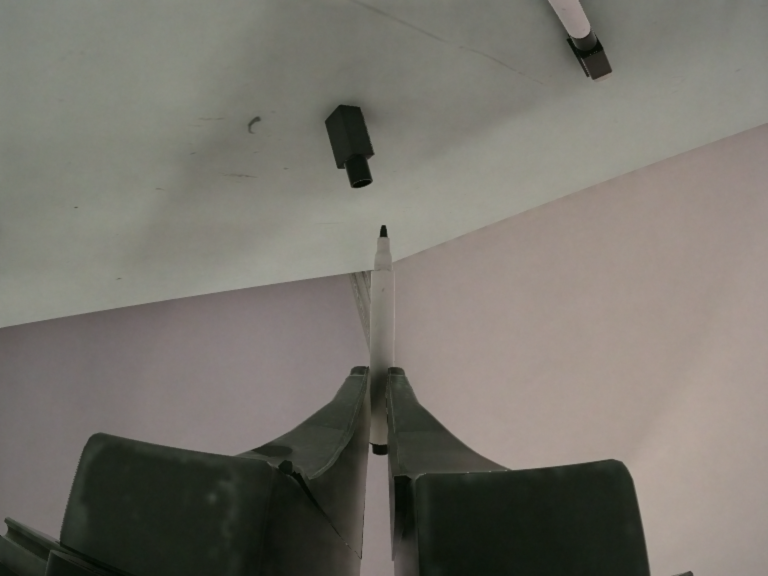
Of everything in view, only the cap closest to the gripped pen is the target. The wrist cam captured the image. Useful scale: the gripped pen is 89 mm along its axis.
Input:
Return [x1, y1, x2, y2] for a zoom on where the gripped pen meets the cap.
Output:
[270, 160, 450, 340]
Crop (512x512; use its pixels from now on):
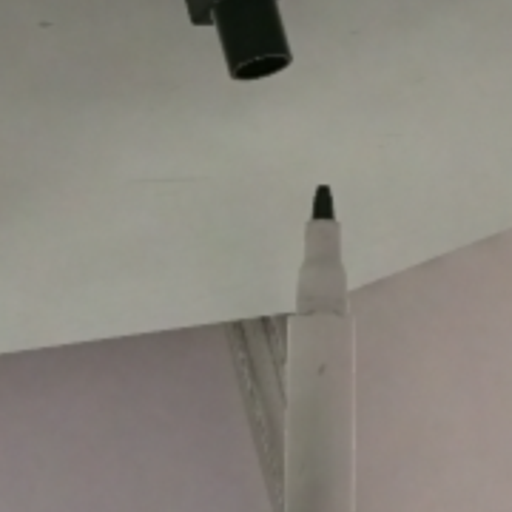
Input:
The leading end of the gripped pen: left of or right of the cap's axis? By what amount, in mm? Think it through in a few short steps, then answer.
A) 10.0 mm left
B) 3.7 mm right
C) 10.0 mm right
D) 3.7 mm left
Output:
Leading end at (323, 185), cap at (261, 67)
Gap along the axis ≈ 18.0 mm
Pushed straight in, it lands at (288, 65)
Its miss has a component of 26.7 px right
Scale that way ≈ 7.2 px/mm
Offset = 26.7 / 7.2 = 3.7 mm
Answer: B
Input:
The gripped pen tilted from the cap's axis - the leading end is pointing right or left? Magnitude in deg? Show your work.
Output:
Leading end at (323, 185)
30 mm back along its center line: (320, 405)
If it were straight, that would be at (384, 397)
The difference has a component of 63.2 px left
At about 7.5 px/mm, that's 63.2 / 7.5 = 8.4 mm
Its rear end leans asin(8.4 / 30) = 16° that way, so its leading end points right
Answer: Right, 16 deg
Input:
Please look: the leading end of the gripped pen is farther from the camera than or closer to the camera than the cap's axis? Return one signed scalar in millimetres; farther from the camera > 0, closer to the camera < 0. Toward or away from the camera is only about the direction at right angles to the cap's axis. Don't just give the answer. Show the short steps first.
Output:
Leading end at (323, 185), cap at (261, 67)
Gap along the axis ≈ 18.0 mm
Pushed straight in, it lands at (288, 65)
Its miss has a component of 5.5 px farther from the camera
Scale that way ≈ 2.37 px/mm
Offset = 5.5 / 2.37 = 2.3 mm
Answer: 2.3
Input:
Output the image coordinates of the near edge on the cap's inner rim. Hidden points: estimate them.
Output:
(258, 59)
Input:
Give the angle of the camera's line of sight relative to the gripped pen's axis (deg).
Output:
76 deg
